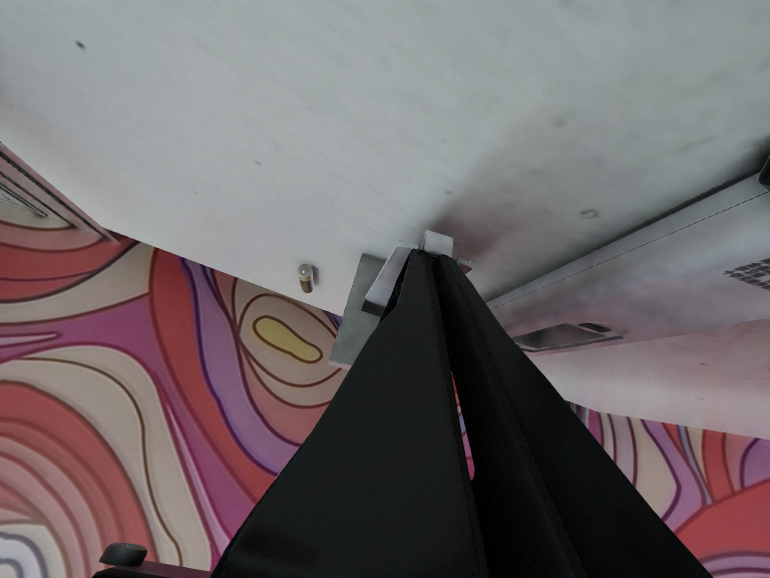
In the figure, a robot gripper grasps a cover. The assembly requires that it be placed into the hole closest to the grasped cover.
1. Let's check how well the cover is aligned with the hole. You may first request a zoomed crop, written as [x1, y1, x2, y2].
[290, 220, 460, 390]
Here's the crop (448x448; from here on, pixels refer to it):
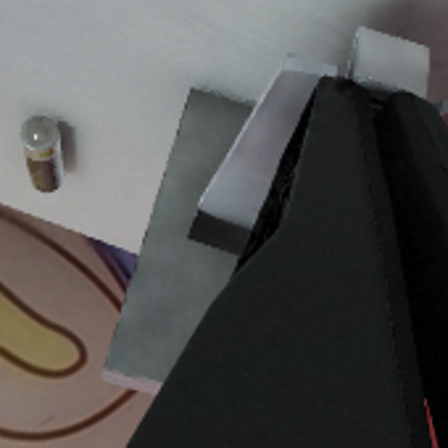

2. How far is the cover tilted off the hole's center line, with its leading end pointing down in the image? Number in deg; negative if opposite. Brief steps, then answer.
Leading end at (259, 225)
50 mm back along its center line: (352, 125)
If it were straight, that would be at (334, 134)
The difference has a component of 10.9 px up in the image
At about 7.23 px/mm, that's 10.9 / 7.23 = 1.5 mm
Its back end leans asin(1.5 / 50) = 2° that way, so its leading end points down in the image
Answer: 2

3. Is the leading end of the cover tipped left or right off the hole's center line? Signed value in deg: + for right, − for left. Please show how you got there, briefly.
Leading end at (259, 225)
50 mm back along its center line: (352, 125)
If it were straight, that would be at (334, 134)
The difference has a component of 19.0 px right
At about 7.44 px/mm, that's 19.0 / 7.44 = 2.6 mm
Its back end leans asin(2.6 / 50) = 3° that way, so its leading end points left
Answer: -3

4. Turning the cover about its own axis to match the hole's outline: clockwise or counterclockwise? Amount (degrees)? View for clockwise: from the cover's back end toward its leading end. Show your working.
Across its leading end, its midline runs from (213, 212) to (304, 237)
Matched to the hole, that would run from (213, 210) to (304, 239)
So it's rolled about 3° counterclockwise
Answer: 3° clockwise

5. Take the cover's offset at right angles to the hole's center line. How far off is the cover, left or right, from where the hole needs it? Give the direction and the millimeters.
2.6 mm left

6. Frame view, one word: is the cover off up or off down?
up

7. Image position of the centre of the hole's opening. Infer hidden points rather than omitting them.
(261, 242)

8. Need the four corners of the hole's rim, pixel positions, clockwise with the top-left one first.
(197, 203), (334, 244), (325, 282), (186, 240)

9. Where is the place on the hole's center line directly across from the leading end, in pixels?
(272, 231)

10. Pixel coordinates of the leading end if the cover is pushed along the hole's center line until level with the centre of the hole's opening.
(249, 237)

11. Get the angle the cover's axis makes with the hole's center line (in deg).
3
